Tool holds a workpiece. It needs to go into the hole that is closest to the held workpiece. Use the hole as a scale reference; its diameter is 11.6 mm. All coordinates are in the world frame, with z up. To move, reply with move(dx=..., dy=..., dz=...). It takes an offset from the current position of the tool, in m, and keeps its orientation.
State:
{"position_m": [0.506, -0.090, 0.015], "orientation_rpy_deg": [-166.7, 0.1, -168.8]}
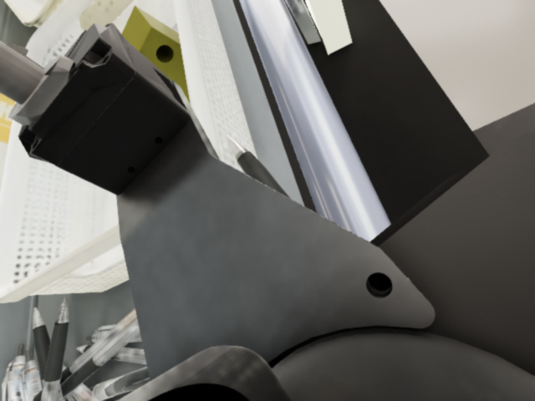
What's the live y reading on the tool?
-0.090 m

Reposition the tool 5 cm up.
move(dx=0.000, dy=0.000, dz=0.050)
